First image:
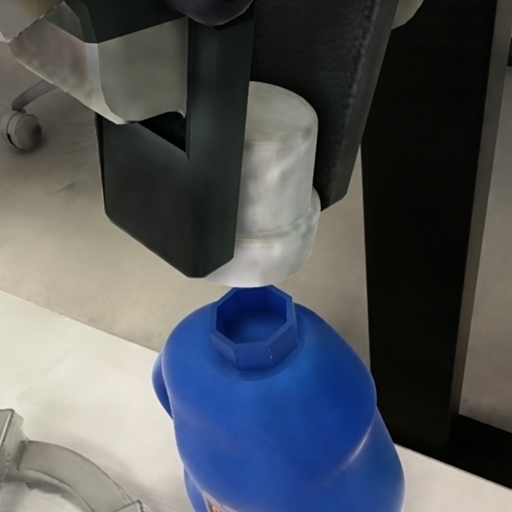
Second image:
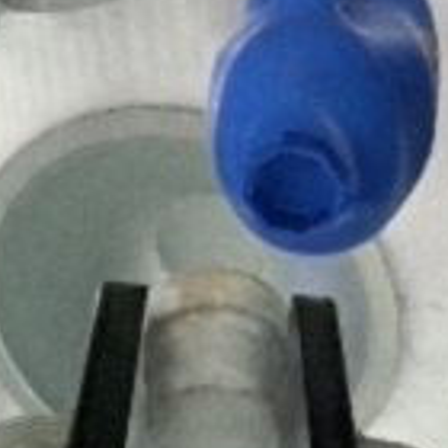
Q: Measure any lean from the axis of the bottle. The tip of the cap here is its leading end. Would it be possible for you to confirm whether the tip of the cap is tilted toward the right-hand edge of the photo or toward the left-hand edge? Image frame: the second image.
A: It is tilted toward the left-hand edge.
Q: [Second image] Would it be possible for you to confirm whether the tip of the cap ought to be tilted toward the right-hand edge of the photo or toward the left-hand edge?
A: It ought to be tilted toward the right-hand edge.
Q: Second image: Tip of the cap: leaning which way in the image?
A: Left
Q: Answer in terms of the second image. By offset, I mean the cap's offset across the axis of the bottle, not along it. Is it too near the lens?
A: No
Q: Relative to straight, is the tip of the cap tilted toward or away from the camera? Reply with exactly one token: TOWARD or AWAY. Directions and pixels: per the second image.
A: TOWARD
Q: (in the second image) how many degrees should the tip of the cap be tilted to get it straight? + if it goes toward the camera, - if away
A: -5°
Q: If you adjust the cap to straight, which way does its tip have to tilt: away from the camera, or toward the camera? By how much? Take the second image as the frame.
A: Away from the camera, 5 degrees
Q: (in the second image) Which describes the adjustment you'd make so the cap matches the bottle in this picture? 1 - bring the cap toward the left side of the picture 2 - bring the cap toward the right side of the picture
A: 2
